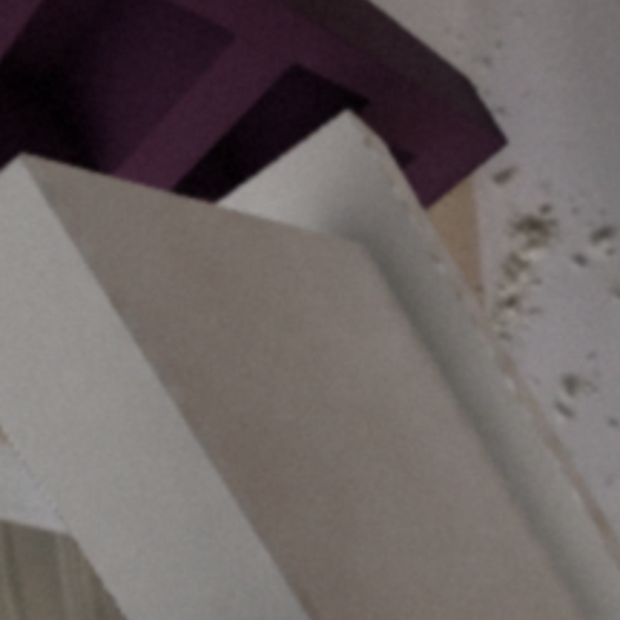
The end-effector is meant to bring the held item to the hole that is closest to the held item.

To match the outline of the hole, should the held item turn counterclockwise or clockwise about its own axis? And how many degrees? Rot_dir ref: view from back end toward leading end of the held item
12° counterclockwise

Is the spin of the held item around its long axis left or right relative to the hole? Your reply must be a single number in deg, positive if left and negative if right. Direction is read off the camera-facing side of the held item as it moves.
-12
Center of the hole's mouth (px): (273, 145)
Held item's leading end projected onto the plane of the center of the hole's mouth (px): (280, 143)

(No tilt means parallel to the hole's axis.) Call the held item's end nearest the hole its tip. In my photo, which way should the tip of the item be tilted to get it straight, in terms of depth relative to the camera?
Away from the camera

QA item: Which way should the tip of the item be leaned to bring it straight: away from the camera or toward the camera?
The tip should be leaned 6° away from the camera.
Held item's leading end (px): (298, 172)
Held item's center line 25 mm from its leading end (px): (345, 250)
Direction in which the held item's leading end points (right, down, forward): [-0.51, -0.86, -0.06]
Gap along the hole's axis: 9.9 mm
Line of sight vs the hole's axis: 62°

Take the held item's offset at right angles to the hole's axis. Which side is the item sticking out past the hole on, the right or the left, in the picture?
right

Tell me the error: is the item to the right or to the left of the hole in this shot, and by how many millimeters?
To the right, 2.0 millimeters

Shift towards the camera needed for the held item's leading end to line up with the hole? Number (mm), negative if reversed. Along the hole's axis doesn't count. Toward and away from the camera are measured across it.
0.6

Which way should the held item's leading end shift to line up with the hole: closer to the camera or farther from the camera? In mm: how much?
0.6 mm closer
